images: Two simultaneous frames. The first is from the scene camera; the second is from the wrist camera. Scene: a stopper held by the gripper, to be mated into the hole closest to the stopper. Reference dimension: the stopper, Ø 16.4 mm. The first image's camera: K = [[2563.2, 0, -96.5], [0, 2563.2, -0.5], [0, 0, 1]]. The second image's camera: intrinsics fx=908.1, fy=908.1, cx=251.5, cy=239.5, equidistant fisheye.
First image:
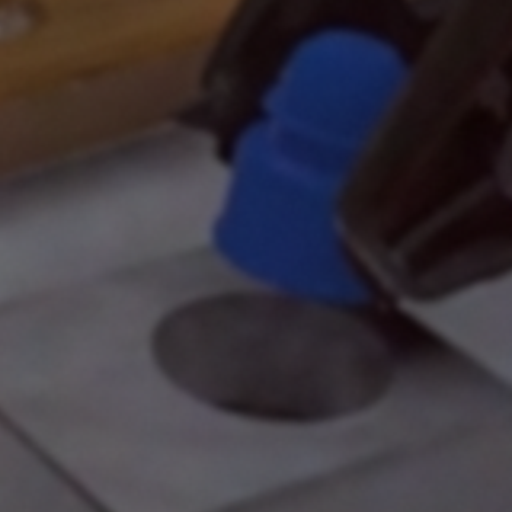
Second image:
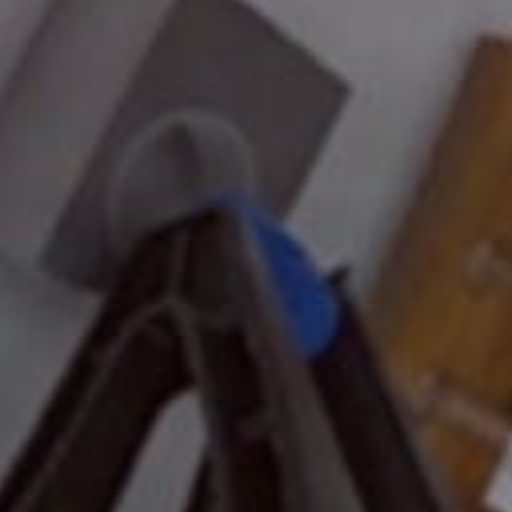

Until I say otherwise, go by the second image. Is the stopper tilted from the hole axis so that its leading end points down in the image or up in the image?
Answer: up

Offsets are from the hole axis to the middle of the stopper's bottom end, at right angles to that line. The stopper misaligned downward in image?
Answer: Yes

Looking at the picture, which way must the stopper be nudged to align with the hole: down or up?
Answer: Up

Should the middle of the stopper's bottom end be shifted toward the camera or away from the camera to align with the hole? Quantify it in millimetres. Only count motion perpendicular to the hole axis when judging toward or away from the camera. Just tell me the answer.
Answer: toward, 2.4 mm
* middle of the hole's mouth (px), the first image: [271, 354]
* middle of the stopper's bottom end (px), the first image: [302, 255]
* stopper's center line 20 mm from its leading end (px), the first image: [357, 47]
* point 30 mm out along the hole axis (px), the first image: [311, 44]
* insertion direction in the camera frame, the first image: [-0.05, 0.91, 0.41]
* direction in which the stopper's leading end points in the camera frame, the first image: [-0.18, 0.92, 0.35]
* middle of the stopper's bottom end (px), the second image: [216, 255]
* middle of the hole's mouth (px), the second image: [184, 200]
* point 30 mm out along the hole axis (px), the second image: [346, 272]
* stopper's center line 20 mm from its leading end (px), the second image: [309, 331]
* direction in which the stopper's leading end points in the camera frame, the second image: [-0.54, -0.40, 0.74]
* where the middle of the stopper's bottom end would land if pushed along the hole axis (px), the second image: [182, 238]
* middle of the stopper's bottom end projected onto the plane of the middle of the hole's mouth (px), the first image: [292, 328]

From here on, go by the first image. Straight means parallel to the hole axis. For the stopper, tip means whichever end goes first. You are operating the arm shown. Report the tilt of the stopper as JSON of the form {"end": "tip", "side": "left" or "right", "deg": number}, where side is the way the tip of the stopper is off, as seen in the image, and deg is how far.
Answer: {"end": "tip", "side": "left", "deg": 6.6}

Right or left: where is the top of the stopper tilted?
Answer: right

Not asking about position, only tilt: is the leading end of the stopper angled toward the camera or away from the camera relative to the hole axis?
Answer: toward

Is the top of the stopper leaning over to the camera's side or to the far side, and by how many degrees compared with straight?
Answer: To the far side, 4.8 degrees.
